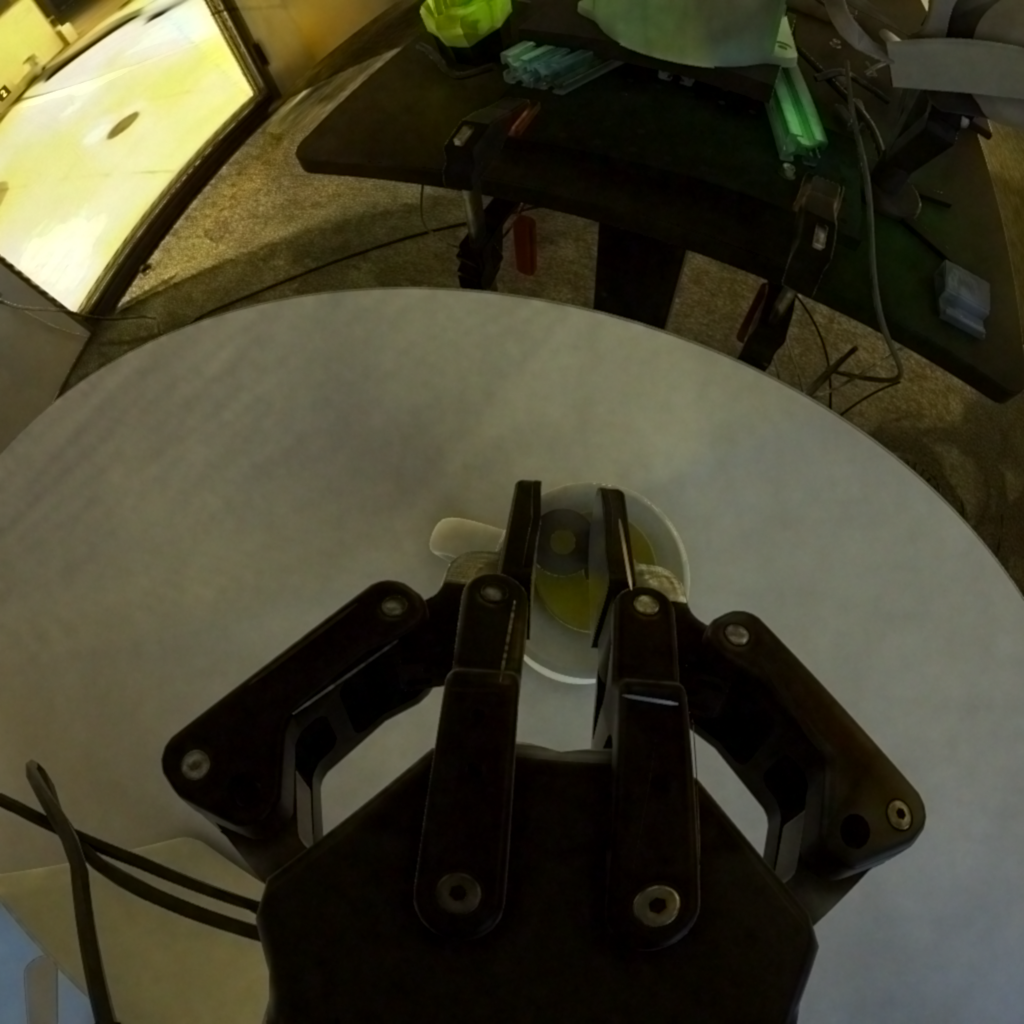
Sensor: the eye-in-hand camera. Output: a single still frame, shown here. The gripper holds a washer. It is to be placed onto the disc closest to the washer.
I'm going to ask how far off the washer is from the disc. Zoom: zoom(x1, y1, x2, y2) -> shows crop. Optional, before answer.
zoom(460, 400, 750, 690)
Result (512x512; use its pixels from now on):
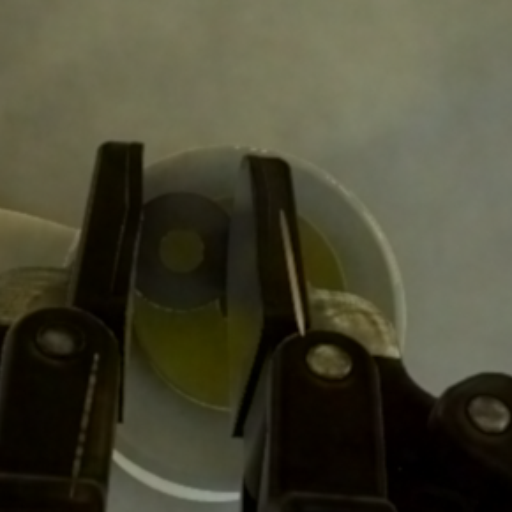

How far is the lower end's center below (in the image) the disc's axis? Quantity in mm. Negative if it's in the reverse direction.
-6.8

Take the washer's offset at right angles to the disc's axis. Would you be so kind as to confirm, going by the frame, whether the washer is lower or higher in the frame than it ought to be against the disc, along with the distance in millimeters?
Higher, 6.8 mm

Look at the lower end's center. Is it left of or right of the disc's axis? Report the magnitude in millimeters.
left, 9.8 mm
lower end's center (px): (180, 252)
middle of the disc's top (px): (240, 300)
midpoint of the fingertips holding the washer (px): (188, 196)
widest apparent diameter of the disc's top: 217 px
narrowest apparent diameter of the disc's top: 213 px
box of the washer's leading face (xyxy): [121, 194, 239, 311]

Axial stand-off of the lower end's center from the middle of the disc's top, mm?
Hard to tell from nearly end-on: roughly 2 to 19 mm. A look from the side would help.
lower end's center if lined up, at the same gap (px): (243, 293)
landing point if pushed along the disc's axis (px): (181, 261)
